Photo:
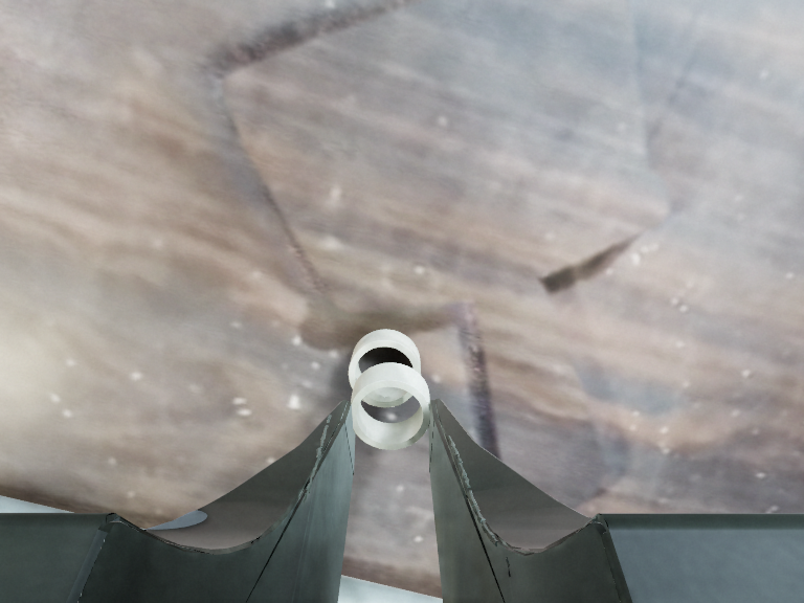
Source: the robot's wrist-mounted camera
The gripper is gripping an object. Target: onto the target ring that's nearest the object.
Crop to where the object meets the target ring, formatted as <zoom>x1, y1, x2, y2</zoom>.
<zoom>330, 310, 480, 460</zoom>
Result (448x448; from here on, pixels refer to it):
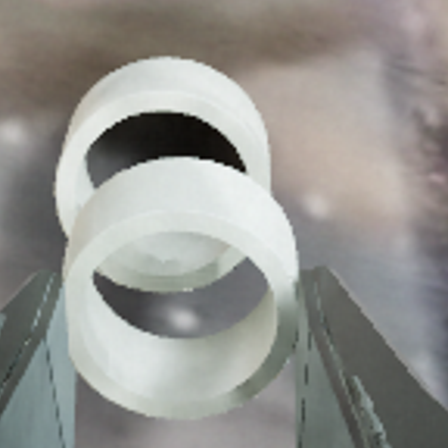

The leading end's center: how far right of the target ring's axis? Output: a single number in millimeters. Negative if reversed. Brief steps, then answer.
Leading end at [181, 259], target ring at [162, 194]
Gap along the axis ≈ 9.6 mm
Pushed straight on, it lands at [184, 217]
Its miss has a component of 23.4 px right
Scale that way ≈ 10.22 px/mm
Offset = 23.4 / 10.22 = 2.3 mm
Answer: 2.3

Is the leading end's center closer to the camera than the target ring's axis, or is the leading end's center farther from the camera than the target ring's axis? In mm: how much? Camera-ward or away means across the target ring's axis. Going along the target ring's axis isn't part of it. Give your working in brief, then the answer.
Leading end at [181, 259], target ring at [162, 194]
Gap along the axis ≈ 9.6 mm
Pushed straight on, it lands at [184, 217]
Its miss has a component of 21.6 px farther from the camera
Scale that way ≈ 9.58 px/mm
Offset = 21.6 / 9.58 = 2.3 mm
Answer: 2.3 mm farther

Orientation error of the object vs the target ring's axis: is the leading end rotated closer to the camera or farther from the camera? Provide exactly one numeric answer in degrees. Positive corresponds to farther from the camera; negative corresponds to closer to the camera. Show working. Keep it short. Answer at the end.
If it were straight, the object would be seen about 25° from end-on
It's seen about 31° from end-on
Its rear end leans 31 - 25 = 6° farther from the camera, so its leading end points closer to the camera
Answer: -6
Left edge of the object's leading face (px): [66, 250]
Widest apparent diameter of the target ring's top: 217 px
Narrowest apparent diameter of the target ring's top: 202 px
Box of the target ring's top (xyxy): [54, 90, 270, 293]
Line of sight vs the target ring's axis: 22°
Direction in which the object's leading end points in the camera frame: [0.01, -0.36, 0.93]
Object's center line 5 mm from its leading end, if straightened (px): [179, 283]
